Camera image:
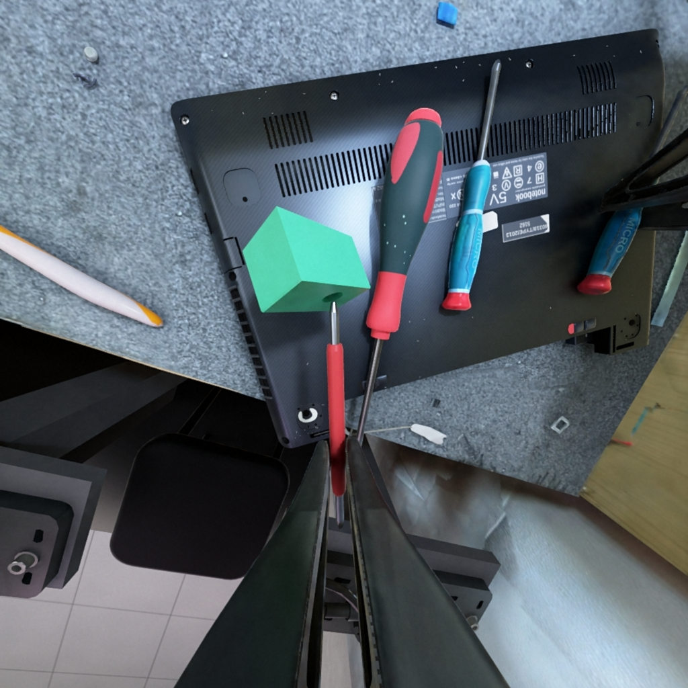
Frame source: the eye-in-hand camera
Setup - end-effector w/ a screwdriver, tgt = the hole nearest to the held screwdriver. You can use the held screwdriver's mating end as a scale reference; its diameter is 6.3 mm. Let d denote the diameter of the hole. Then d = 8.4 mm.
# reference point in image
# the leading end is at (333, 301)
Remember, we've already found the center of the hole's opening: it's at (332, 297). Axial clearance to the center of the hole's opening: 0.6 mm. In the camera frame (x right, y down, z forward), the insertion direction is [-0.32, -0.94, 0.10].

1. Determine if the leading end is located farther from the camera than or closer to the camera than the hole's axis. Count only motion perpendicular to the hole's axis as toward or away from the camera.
farther

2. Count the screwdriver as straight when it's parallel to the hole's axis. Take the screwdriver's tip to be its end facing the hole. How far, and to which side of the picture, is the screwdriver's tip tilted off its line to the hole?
18° to the right

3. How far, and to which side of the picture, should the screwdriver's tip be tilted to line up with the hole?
18° to the left

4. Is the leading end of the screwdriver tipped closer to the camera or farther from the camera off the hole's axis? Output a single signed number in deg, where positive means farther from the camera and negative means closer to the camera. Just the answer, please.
-16

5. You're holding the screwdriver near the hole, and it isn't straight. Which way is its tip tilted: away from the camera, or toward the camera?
toward

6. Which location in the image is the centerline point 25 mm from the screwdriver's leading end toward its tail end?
(335, 364)

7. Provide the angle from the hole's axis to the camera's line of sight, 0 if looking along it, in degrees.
72

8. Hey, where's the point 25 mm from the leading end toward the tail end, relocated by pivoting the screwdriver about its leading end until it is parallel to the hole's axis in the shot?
(354, 363)

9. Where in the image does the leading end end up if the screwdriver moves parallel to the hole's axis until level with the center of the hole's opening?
(332, 300)

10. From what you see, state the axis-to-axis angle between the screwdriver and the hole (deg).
24
